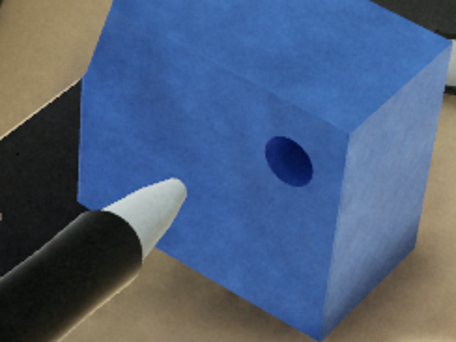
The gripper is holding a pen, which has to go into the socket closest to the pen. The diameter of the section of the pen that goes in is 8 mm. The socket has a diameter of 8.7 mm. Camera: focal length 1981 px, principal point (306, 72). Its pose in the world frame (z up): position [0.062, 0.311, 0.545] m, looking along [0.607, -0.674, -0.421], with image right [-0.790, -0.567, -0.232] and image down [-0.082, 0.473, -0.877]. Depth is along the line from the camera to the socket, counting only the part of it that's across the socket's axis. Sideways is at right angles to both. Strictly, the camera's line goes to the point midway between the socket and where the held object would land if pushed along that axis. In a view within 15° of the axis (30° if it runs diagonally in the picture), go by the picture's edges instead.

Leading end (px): (176, 190)
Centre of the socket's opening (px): (288, 161)
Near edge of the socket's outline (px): (303, 149)
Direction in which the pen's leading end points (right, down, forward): [0.47, -0.38, 0.80]
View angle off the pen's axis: 42°
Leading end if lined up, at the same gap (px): (214, 227)
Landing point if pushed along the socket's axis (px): (252, 126)
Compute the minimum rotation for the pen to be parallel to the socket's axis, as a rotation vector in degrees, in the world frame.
[-6, 0, -8]
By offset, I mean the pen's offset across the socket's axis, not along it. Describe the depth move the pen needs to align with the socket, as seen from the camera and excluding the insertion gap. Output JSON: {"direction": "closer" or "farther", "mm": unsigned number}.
{"direction": "closer", "mm": 1.1}
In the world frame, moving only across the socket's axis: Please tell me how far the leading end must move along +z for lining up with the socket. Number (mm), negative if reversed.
-5.5
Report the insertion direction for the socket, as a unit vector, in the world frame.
[0.00, -1.00, 0.00]
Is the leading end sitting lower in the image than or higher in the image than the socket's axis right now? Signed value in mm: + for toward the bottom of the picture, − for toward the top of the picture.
-7.5
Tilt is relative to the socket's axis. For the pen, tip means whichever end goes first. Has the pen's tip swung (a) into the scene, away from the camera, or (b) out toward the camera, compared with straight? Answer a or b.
a
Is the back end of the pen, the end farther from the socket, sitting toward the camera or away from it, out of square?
Toward the camera
